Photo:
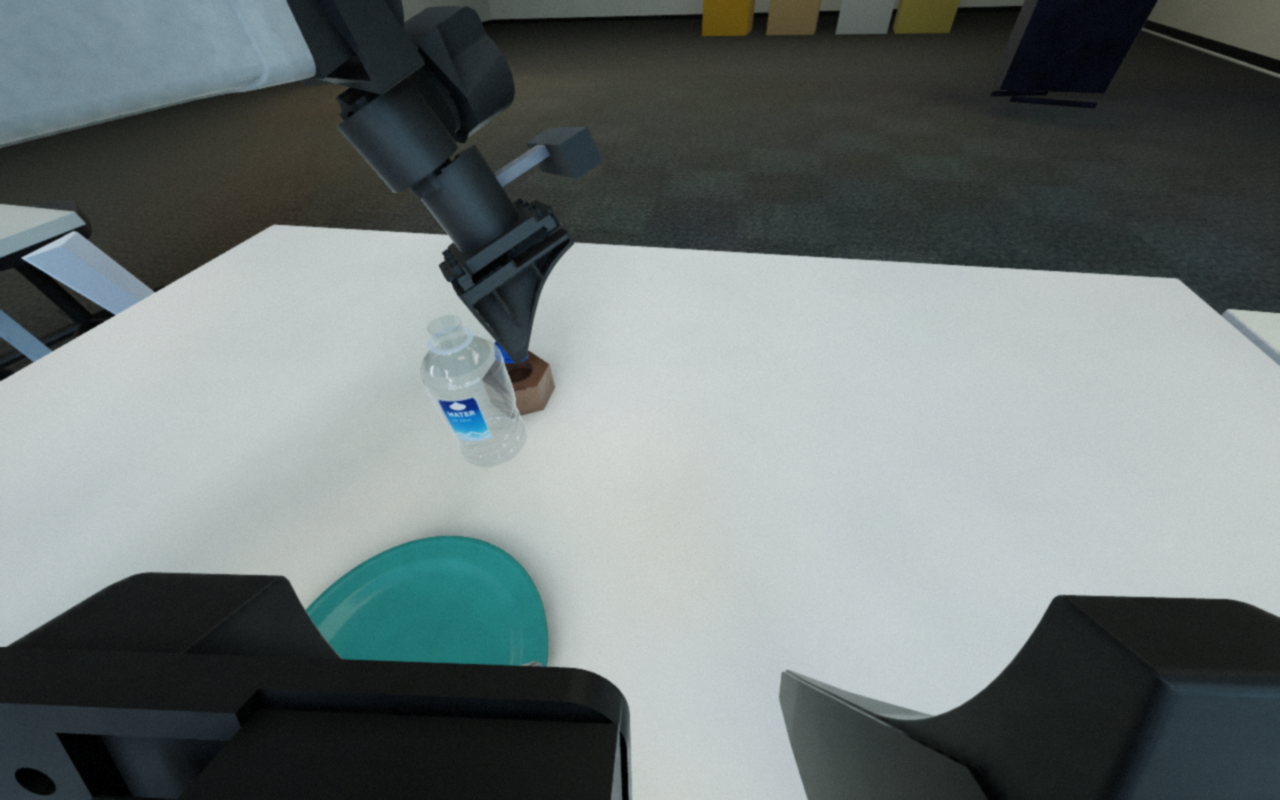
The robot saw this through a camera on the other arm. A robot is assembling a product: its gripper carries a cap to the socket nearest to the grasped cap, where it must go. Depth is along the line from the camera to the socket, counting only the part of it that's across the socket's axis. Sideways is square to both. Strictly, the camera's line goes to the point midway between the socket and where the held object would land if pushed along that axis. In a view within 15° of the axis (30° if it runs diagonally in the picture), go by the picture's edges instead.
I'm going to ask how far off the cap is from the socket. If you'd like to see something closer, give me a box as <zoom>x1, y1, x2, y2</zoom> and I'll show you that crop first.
<zoom>450, 340, 550, 440</zoom>
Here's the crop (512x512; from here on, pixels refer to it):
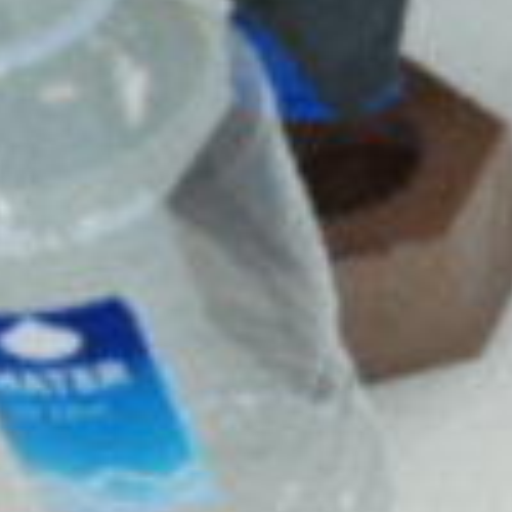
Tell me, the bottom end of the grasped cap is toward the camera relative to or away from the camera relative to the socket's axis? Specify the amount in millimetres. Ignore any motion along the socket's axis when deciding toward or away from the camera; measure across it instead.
away, 6.1 mm
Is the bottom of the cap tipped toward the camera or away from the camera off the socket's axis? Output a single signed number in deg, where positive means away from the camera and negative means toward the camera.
-15
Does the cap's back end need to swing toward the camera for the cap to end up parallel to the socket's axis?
yes
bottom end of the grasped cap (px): (316, 88)
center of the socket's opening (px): (337, 160)
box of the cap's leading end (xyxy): [231, 59, 400, 120]
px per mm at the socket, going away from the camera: 3.4
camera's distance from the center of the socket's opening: 44.6 cm
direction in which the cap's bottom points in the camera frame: [-0.06, 0.89, 0.45]
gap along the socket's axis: 12.7 mm
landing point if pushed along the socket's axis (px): (333, 140)
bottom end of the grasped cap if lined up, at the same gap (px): (320, 108)
